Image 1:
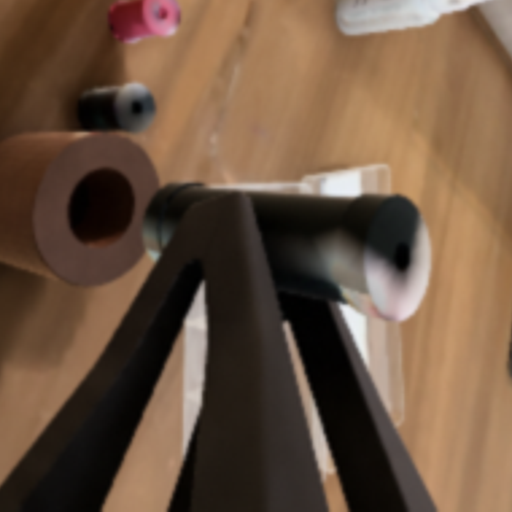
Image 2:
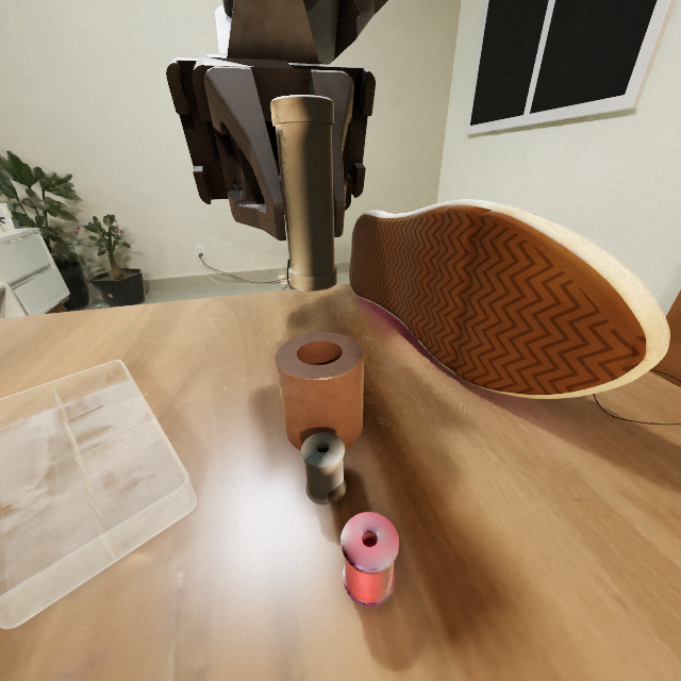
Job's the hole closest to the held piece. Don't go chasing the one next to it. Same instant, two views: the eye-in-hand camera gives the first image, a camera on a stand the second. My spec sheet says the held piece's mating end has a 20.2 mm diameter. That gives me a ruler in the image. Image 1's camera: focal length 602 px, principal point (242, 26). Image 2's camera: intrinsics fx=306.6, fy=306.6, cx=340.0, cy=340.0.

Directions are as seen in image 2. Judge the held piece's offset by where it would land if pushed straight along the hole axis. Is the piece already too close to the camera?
No
